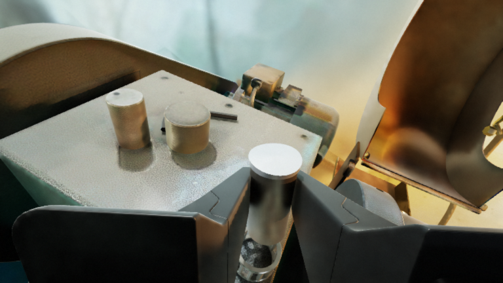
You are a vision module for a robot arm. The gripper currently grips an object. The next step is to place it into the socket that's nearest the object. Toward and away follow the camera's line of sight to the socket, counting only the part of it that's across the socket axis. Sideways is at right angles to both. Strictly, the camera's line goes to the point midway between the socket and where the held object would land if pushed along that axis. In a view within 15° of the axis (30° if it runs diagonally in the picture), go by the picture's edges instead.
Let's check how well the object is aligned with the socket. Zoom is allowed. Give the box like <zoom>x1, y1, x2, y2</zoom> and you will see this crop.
<zoom>210, 123, 370, 283</zoom>
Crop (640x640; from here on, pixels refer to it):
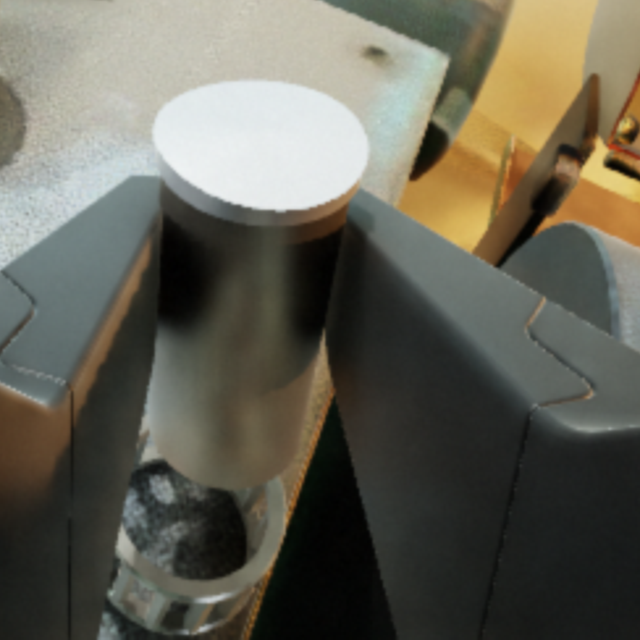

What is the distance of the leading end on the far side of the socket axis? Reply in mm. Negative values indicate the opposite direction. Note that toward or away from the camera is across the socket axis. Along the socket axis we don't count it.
6.9

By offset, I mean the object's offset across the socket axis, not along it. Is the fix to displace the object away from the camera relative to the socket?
No

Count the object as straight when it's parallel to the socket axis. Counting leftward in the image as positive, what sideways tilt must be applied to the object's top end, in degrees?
-11°

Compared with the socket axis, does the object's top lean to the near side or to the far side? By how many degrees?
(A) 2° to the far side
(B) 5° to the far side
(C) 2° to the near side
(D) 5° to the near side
B

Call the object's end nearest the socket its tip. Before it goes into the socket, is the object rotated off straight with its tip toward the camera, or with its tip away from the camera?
It's rotated with its tip toward the camera.
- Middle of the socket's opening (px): [193, 494]
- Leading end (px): [224, 420]
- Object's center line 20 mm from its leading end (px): [238, 312]
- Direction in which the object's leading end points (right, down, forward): [-0.04, 0.84, 0.54]
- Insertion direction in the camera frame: [-0.18, 0.74, 0.65]
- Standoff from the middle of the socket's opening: 7.5 mm
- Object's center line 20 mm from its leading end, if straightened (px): [263, 336]
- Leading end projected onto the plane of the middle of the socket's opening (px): [212, 447]
